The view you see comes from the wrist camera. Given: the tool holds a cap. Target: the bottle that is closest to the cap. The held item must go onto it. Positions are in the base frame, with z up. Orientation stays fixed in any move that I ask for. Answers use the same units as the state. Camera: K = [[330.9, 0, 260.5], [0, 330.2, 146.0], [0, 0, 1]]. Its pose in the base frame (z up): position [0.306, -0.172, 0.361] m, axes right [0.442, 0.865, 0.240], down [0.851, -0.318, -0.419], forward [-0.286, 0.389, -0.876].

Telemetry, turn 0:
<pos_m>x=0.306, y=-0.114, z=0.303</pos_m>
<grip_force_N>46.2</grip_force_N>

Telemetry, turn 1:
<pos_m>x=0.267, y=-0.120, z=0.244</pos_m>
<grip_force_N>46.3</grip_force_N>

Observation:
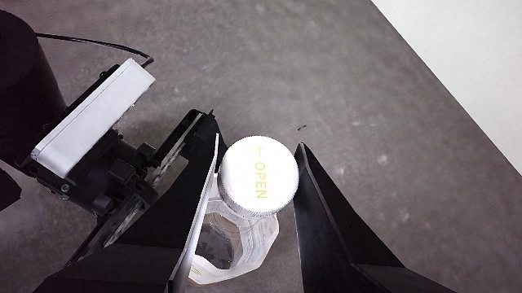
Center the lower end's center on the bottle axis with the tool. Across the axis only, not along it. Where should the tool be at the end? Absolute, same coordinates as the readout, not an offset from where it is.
x=0.267, y=-0.119, z=0.244

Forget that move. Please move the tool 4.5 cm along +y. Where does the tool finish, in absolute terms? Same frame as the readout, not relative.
x=0.267, y=-0.075, z=0.244
